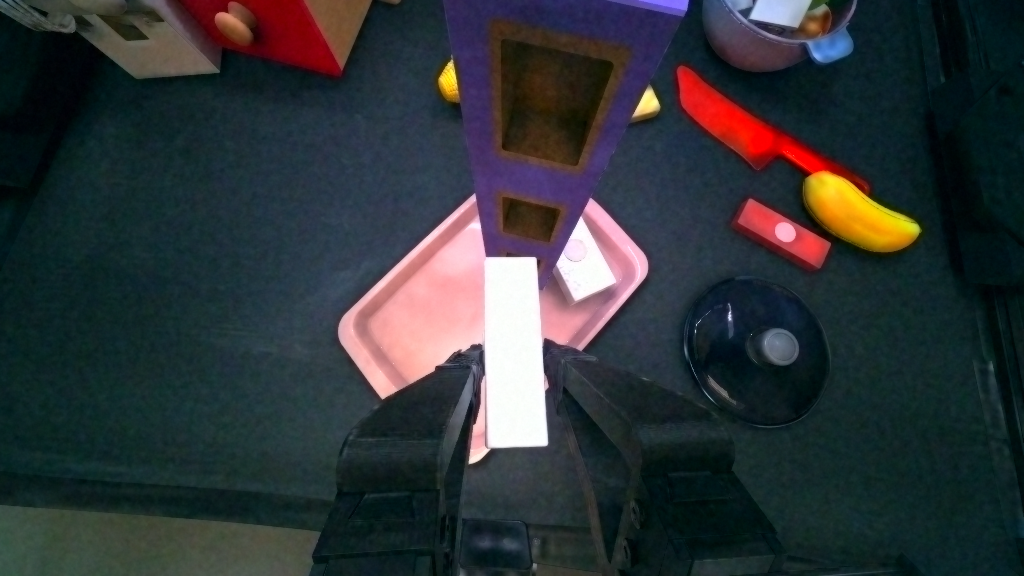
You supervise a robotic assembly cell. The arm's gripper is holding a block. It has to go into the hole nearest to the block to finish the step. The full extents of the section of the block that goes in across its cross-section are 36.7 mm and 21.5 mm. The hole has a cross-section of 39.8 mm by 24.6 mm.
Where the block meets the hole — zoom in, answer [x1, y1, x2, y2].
[320, 180, 710, 570]
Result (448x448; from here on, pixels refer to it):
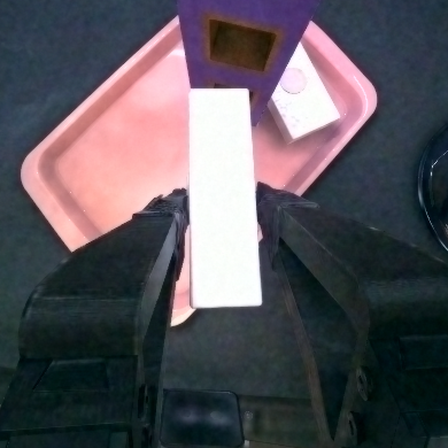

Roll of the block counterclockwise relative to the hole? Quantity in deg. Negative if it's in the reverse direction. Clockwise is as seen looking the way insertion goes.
-1

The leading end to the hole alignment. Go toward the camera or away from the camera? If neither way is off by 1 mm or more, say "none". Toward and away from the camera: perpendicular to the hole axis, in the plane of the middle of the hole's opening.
toward

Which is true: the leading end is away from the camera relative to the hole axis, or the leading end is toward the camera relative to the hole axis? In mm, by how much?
away, 2.3 mm

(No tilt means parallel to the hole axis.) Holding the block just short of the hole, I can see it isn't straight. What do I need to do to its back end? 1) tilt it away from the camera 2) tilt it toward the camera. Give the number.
1

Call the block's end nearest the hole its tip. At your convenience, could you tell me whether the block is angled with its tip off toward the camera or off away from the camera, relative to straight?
Away

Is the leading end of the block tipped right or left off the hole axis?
left

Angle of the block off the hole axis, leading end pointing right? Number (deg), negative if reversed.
-15

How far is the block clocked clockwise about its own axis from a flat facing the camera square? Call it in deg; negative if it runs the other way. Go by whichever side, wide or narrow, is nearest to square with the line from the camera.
3
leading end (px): (216,107)
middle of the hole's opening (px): (239,48)
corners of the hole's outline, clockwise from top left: (209,18), (277,34), (263,72), (209,59)
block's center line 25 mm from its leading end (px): (218,169)
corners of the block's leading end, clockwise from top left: (188,87), (249,87), (239,123), (190,124)
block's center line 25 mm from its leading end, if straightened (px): (201,169)
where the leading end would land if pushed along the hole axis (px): (231,48)
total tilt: 17°
